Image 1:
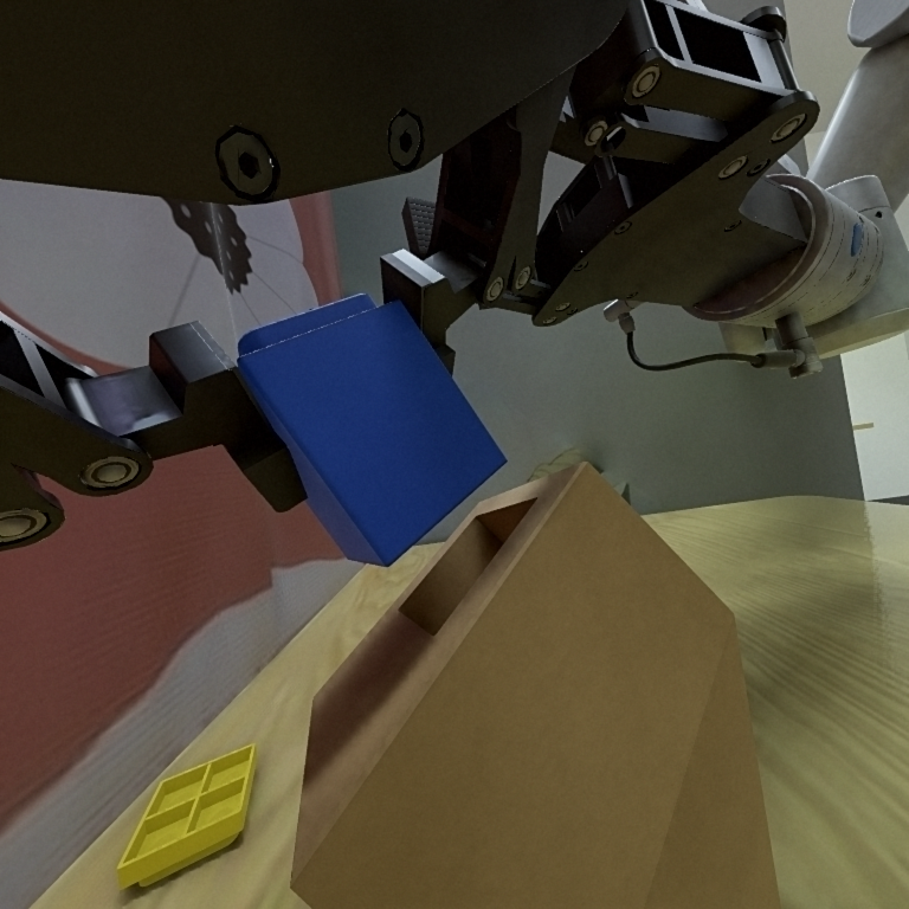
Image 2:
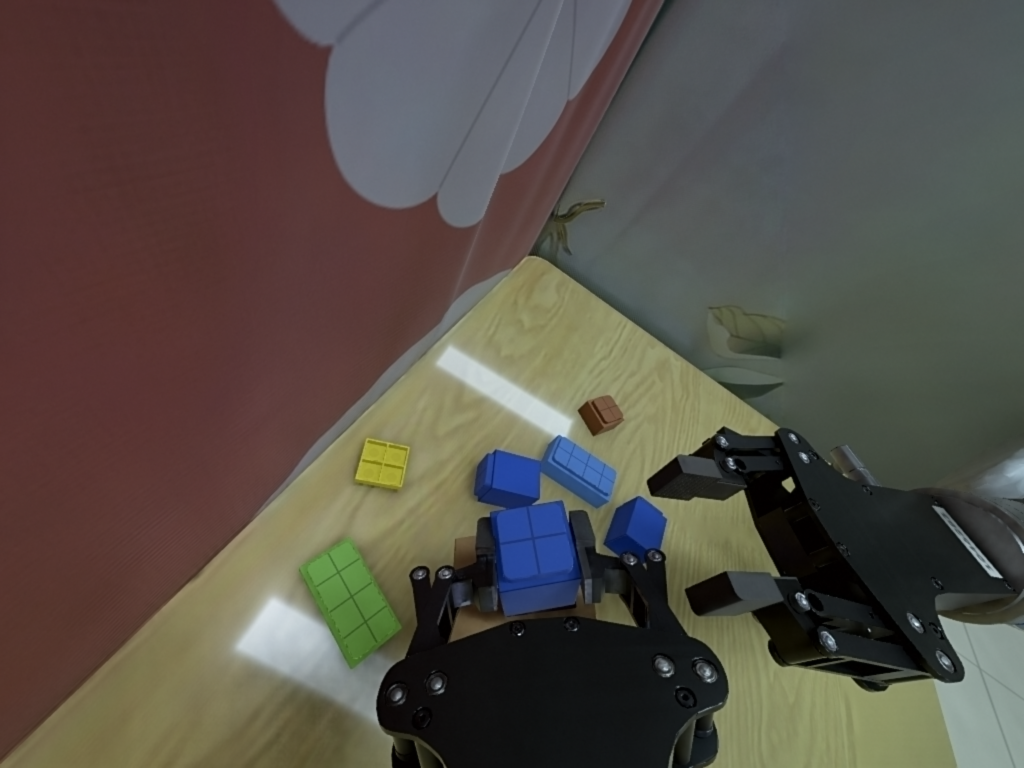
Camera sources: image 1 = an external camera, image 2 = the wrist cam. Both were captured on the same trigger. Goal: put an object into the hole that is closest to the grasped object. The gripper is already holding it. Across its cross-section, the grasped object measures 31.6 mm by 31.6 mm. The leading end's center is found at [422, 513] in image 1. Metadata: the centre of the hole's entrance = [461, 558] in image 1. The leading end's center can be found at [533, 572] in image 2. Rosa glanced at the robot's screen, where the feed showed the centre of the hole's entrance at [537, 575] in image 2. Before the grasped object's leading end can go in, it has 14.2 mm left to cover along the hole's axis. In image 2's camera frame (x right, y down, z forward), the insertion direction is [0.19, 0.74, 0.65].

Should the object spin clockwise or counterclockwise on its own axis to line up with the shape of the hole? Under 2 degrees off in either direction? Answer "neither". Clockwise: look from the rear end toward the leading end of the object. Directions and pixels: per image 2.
clockwise

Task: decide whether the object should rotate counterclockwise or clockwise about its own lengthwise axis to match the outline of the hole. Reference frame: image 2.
clockwise

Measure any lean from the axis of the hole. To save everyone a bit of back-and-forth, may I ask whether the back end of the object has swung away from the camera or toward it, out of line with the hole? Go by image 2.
Toward

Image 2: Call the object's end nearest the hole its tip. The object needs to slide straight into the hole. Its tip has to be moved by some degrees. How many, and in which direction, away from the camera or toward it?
9.0 degrees, toward the camera.

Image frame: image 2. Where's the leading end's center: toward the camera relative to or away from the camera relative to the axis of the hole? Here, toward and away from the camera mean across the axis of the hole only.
toward

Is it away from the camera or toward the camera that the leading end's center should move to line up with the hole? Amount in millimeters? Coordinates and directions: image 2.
away, 4.2 mm

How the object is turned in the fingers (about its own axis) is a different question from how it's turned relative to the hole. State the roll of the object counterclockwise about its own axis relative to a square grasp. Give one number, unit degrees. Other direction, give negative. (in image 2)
5.1

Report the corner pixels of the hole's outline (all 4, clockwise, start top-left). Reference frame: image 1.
[476, 515], [539, 496], [434, 637], [397, 610]

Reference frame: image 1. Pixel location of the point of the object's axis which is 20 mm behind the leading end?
[369, 438]

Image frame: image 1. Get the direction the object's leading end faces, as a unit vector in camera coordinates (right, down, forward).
[0.56, 0.82, 0.09]

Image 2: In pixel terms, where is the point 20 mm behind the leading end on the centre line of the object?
[533, 558]

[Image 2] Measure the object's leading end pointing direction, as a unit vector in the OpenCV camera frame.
[0.05, 0.66, 0.75]

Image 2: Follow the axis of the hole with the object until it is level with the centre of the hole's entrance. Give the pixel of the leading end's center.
[538, 584]

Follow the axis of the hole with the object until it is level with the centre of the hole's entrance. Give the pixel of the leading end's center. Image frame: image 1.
[467, 559]

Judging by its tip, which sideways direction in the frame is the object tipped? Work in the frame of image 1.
Left

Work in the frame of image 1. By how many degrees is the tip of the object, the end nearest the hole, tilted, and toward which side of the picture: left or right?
9.3° to the left
